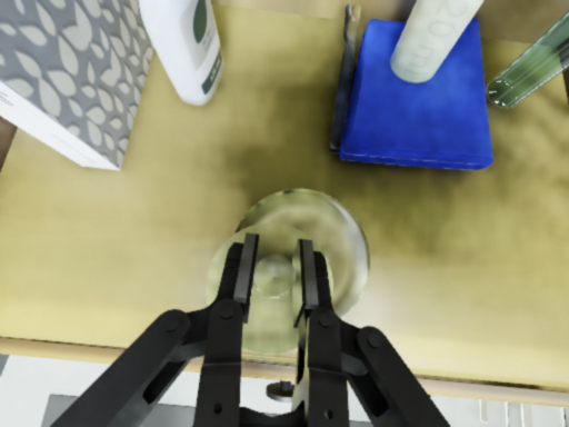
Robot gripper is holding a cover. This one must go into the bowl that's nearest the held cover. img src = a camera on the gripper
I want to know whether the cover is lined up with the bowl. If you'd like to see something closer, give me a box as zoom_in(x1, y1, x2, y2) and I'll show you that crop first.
zoom_in(130, 50, 460, 380)
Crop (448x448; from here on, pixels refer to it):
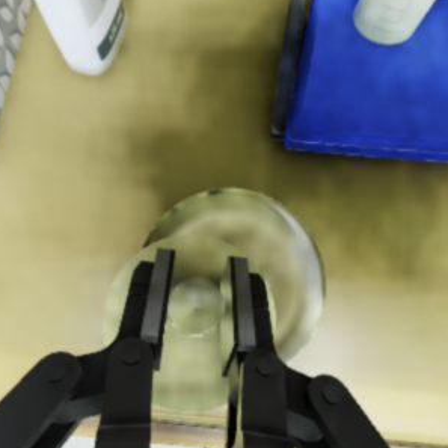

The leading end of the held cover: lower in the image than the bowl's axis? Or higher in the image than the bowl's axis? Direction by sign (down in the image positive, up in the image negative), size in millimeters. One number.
17.4

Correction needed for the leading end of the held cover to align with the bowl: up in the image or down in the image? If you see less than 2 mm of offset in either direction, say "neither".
Up

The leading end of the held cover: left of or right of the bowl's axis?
Left

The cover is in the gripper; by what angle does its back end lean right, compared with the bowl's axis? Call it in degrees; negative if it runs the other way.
3.5

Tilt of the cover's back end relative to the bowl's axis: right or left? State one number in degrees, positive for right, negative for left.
3.5

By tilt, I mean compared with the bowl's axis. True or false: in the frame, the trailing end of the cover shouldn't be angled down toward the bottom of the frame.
False

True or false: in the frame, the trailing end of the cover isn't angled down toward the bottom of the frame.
True
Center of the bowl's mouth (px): (230, 278)
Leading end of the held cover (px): (191, 316)
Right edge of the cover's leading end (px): (275, 316)
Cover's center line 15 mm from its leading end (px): (193, 311)
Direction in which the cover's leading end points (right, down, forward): [-0.11, 0.37, 0.92]
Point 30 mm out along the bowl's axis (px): (238, 270)
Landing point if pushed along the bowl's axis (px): (191, 316)
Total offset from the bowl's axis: 25.0 mm
